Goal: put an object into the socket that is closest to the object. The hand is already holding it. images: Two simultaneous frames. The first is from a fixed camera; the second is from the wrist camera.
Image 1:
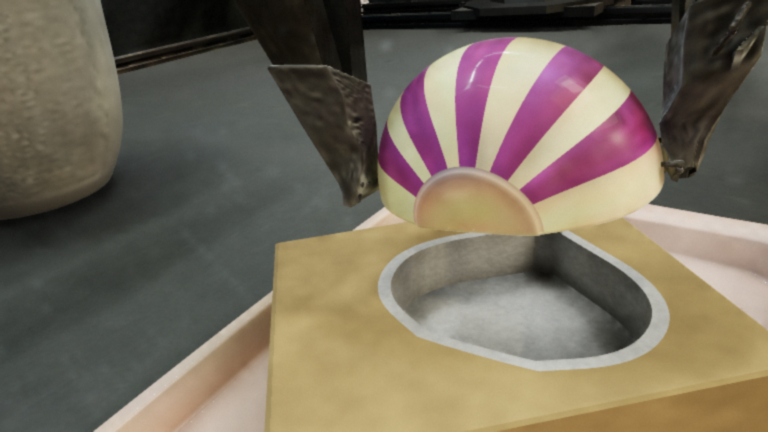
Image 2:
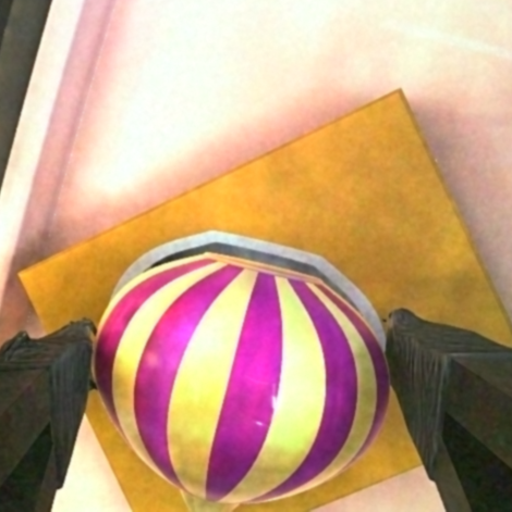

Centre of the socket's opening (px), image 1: (512, 285)
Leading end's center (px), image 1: (511, 185)
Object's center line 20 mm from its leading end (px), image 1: (499, 92)
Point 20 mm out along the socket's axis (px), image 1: (513, 208)
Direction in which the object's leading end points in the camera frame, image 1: [0.22, 0.88, 0.43]
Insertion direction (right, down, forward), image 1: [0.10, 0.89, 0.45]
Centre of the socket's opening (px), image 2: (242, 347)
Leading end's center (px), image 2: (237, 372)
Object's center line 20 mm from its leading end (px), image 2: (244, 396)
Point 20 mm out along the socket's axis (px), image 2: (237, 367)
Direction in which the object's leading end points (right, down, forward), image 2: [0.01, -0.05, 1.00]
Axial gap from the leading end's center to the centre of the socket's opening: 25 mm
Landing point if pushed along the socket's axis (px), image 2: (243, 346)
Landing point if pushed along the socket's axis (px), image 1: (511, 286)

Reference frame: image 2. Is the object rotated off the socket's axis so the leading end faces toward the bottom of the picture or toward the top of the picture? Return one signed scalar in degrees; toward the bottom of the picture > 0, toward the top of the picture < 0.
2

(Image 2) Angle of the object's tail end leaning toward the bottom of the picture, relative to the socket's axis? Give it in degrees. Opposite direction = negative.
-2

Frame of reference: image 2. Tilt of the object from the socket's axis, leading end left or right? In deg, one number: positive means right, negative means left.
-7

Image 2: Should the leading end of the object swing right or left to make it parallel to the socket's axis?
Right

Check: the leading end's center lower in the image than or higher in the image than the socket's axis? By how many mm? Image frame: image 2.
0 mm
